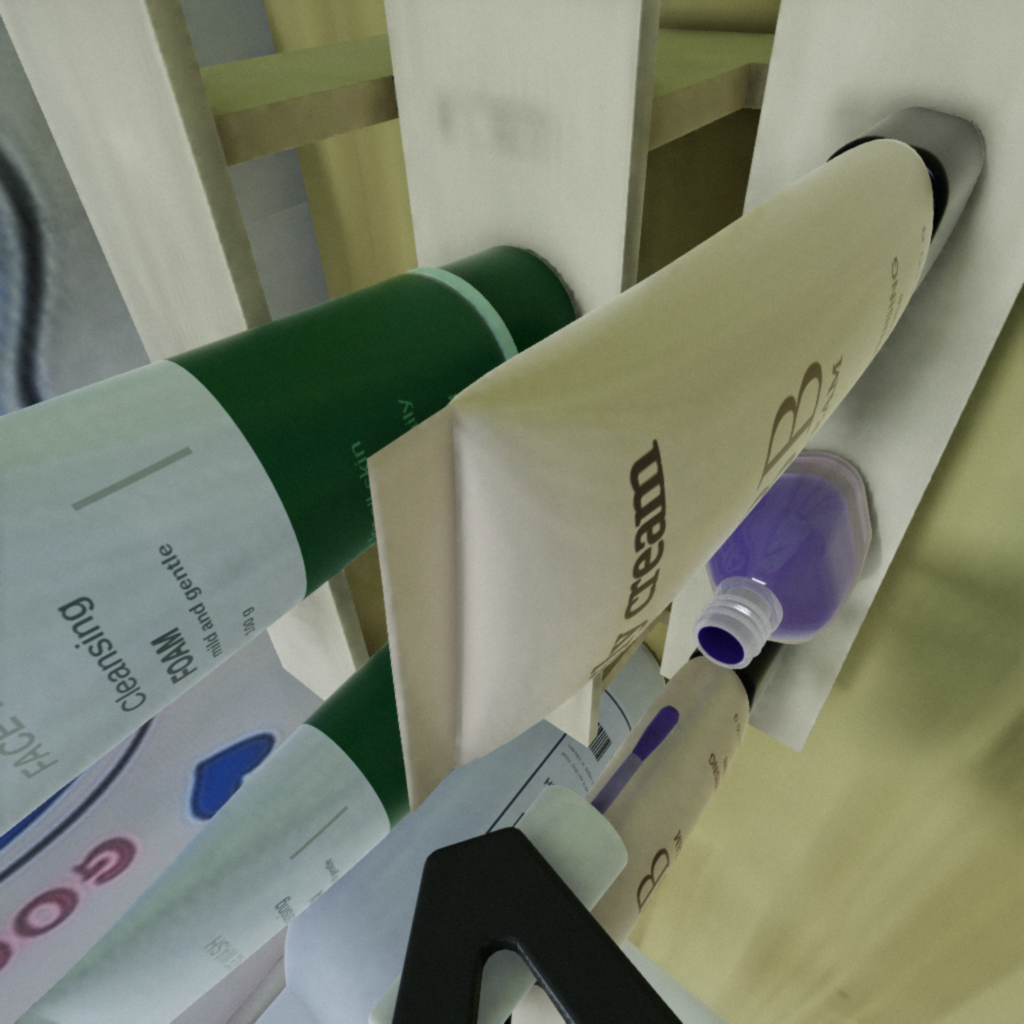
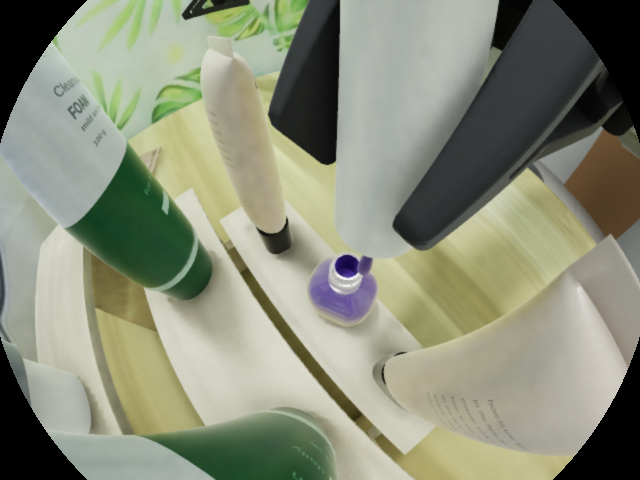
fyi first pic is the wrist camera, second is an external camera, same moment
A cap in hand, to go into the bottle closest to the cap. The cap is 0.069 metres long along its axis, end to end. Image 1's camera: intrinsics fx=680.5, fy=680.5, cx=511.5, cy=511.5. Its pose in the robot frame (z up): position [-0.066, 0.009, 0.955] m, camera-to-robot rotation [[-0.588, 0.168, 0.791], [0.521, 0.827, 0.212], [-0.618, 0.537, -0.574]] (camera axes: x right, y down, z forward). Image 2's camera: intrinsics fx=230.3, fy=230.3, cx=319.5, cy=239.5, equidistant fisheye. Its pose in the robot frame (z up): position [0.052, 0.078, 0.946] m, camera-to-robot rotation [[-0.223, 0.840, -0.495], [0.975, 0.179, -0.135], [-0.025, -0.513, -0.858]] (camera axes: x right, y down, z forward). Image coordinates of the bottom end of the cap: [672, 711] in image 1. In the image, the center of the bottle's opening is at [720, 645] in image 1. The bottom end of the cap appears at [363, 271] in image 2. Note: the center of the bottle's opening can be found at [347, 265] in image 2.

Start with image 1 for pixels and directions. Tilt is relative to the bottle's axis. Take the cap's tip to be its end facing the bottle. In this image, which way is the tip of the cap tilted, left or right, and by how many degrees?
Right, 3 degrees
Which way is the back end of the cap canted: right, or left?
It's canted left.
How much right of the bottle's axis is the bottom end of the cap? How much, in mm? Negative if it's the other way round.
-0.4
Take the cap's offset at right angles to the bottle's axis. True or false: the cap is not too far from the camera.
False
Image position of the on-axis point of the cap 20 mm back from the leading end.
[611, 790]
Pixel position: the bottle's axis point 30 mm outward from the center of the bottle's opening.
[639, 764]
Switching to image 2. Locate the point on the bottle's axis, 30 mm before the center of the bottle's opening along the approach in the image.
[356, 215]
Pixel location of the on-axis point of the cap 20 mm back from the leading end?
[373, 238]
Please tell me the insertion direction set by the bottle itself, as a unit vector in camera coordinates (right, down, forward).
[0.02, 0.51, 0.86]
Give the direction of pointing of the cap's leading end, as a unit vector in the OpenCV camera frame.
[0.06, 0.48, 0.87]
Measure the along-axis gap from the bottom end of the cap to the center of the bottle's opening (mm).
12.7
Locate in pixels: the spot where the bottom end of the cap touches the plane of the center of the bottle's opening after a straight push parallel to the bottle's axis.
[358, 285]
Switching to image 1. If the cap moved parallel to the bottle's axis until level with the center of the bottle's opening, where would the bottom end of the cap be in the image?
[703, 665]
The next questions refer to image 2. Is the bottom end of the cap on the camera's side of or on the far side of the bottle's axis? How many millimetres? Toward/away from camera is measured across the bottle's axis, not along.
6.2 mm to the camera's side
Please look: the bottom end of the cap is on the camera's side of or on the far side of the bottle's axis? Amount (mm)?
6.2 mm to the camera's side
